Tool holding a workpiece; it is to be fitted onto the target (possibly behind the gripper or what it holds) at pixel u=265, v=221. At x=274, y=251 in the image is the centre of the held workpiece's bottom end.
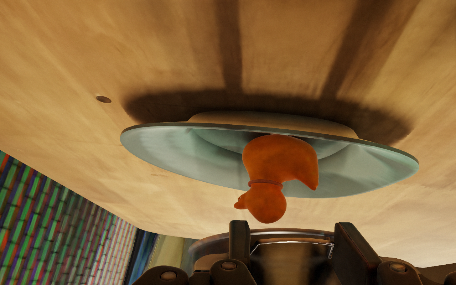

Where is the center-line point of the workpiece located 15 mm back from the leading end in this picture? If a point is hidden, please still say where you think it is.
x=276, y=279
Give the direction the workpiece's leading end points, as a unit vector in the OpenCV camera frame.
[0.01, -0.88, 0.47]
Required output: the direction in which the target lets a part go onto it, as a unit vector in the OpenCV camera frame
[0.13, -0.93, 0.36]
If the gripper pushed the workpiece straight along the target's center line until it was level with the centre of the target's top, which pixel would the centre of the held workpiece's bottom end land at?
x=277, y=219
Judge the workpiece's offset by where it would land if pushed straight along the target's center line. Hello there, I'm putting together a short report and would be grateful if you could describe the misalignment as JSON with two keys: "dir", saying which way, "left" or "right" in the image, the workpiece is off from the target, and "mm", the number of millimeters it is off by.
{"dir": "right", "mm": 6.8}
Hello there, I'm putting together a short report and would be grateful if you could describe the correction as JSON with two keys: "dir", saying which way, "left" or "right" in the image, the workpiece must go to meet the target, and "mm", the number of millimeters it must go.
{"dir": "left", "mm": 6.8}
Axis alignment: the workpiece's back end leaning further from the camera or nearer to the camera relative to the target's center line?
nearer
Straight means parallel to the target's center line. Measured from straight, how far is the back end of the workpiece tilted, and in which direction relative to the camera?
7°, toward the camera
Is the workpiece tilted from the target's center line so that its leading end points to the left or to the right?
left
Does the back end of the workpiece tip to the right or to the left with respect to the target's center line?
right
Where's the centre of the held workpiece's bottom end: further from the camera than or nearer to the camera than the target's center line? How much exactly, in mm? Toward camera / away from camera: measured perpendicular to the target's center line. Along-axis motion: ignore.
Hard to tell from this view: probably between 12.0 mm nearer and 3.0 mm further. A closer look or another angle would help.
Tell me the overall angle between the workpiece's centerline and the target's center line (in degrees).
10°
